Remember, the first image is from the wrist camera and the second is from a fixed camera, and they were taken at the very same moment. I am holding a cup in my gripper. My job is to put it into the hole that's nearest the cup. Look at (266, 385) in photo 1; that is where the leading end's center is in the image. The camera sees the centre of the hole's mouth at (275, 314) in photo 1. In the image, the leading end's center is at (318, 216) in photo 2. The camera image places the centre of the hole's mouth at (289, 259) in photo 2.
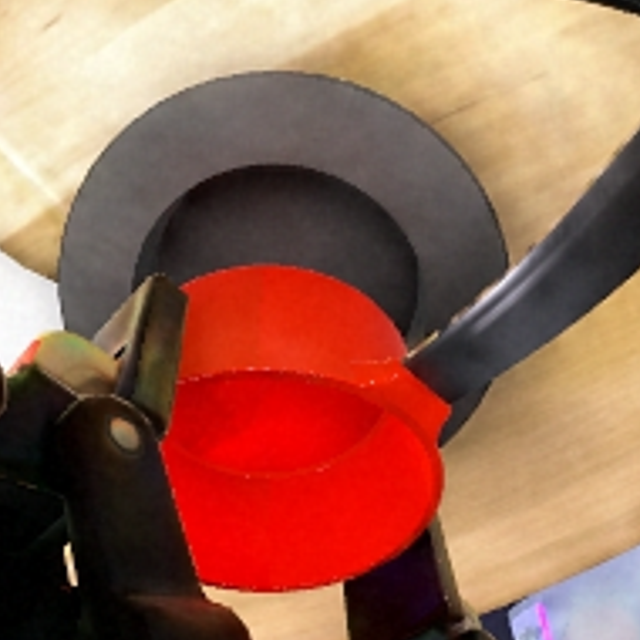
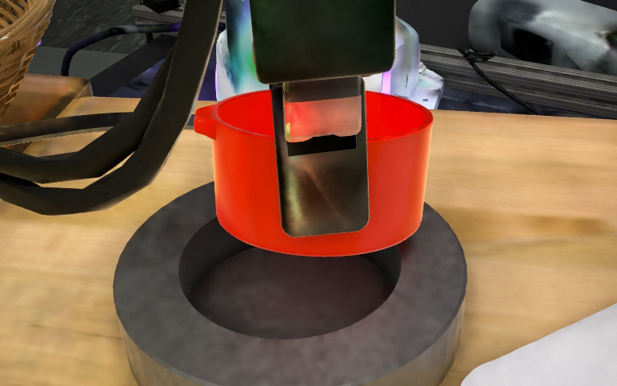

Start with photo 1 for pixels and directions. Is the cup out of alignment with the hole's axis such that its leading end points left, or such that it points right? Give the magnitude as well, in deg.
Left, 10 deg

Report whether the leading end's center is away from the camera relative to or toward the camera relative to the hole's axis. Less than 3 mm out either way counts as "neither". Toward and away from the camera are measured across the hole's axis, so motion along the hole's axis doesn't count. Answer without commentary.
Away

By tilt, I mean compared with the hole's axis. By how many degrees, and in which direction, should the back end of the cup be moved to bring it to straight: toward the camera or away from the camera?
11°, toward the camera

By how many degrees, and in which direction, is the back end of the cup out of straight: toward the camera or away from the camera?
11°, away from the camera

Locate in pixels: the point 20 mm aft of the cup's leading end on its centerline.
(265, 456)

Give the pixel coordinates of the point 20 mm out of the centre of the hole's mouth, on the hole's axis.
(262, 355)

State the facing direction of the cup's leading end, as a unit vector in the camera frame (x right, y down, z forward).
[0.02, -0.54, 0.84]

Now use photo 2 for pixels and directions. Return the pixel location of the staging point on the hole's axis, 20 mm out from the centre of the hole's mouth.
(286, 202)

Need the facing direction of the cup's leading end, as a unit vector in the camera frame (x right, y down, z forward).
[-0.02, 0.94, 0.34]

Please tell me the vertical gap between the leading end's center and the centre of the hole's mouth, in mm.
8.6 mm

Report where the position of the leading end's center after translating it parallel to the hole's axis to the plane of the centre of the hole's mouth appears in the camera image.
(319, 239)

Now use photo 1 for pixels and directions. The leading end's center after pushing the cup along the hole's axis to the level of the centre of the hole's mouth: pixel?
(271, 366)
